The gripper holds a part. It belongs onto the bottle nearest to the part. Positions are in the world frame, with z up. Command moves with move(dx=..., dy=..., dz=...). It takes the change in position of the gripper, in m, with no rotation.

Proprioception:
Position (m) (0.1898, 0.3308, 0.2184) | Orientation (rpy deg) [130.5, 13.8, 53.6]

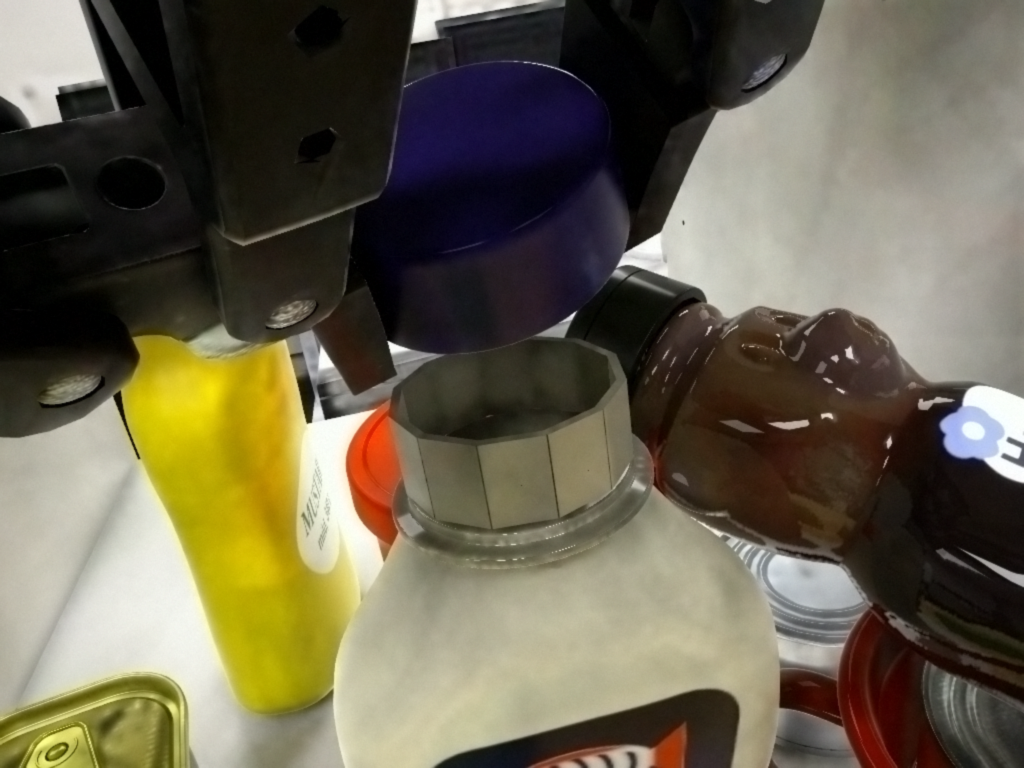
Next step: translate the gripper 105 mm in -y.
move(dx=0.0000, dy=-0.1050, dz=0.0000)
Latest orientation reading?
[130.5, 13.8, 53.6]
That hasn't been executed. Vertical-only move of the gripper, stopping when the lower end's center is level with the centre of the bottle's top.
move(dx=0.0000, dy=0.0000, dz=-0.0197)
